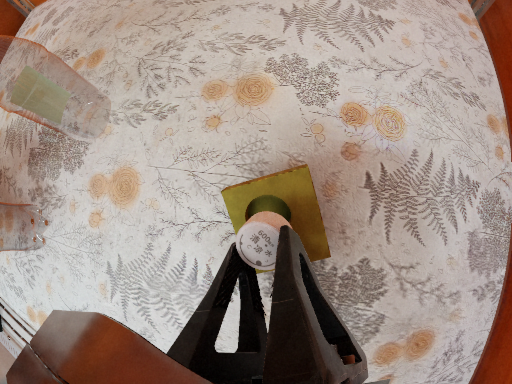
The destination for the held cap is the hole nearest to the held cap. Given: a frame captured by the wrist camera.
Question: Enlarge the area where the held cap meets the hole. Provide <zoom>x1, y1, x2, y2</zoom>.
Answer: <zoom>230, 180, 330, 280</zoom>
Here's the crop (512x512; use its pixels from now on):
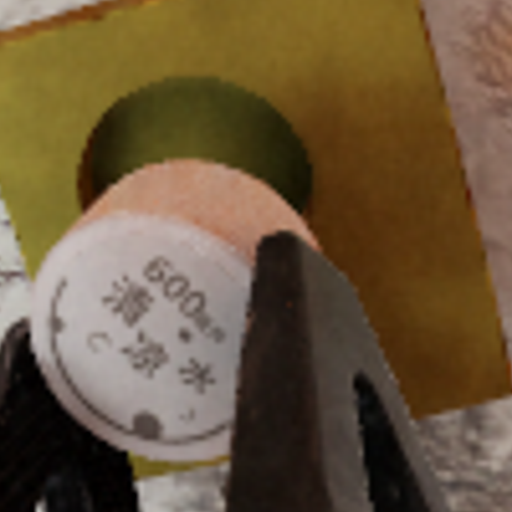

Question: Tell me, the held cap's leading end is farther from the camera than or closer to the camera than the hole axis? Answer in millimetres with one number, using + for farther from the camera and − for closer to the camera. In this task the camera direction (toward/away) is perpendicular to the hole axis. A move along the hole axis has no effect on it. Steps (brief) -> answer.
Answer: Leading end at (200, 285), hole at (194, 191)
Gap along the axis ≈ 22.6 mm
Pushed straight in, it lands at (217, 216)
Its miss has a component of 17.2 px farther from the camera
Scale that way ≈ 7.42 px/mm
Offset = 17.2 / 7.42 = 2.3 mm
Final answer: +2.3

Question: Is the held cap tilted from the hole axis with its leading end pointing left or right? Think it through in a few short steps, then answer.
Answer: Leading end at (200, 285)
10 mm back along its center line: (170, 323)
If it were straight, that would be at (191, 322)
The difference has a component of 19.6 px left
At about 9.73 px/mm, that's 19.6 / 9.73 = 2.0 mm
Its back end leans asin(2.0 / 10) = 12° that way, so its leading end points right
Final answer: right
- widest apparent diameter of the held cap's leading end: 263 px
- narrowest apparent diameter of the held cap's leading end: 227 px
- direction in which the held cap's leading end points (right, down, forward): [0.36, -0.24, 0.90]
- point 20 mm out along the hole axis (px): (175, 248)
